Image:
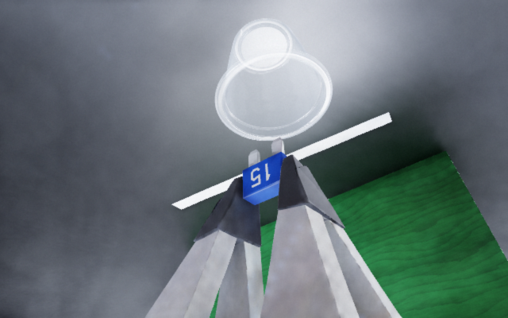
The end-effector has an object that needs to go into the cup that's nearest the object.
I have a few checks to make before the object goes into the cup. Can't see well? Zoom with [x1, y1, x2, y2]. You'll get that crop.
[150, 20, 400, 270]
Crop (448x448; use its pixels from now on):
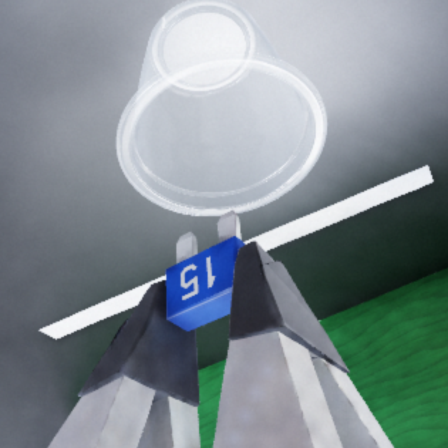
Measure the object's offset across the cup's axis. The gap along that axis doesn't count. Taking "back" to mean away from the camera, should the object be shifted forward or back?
forward
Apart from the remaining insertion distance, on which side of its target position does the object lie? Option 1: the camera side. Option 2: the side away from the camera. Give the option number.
2
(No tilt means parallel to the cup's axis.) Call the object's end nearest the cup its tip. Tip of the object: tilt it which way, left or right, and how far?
4° to the left
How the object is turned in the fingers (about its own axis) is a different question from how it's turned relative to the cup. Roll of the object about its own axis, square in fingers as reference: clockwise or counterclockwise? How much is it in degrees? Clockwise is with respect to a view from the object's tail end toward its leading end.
0°
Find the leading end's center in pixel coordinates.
(206, 223)
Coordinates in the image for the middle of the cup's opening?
(222, 146)
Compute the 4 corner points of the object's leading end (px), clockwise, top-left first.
(177, 236), (232, 207), (236, 210), (181, 238)
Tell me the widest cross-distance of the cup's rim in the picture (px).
183 px
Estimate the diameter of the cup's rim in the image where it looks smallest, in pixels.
136 px
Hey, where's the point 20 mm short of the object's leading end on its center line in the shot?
(211, 296)
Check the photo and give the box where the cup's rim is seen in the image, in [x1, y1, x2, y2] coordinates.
[132, 70, 312, 208]
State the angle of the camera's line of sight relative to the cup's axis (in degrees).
43°
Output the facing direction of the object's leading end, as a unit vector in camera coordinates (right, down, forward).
[-0.03, -0.80, 0.60]
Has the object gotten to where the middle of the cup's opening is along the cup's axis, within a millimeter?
yes
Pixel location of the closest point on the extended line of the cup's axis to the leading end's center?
(223, 149)
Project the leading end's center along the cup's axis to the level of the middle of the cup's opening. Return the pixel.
(205, 221)
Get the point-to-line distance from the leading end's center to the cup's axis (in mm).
23.0 mm
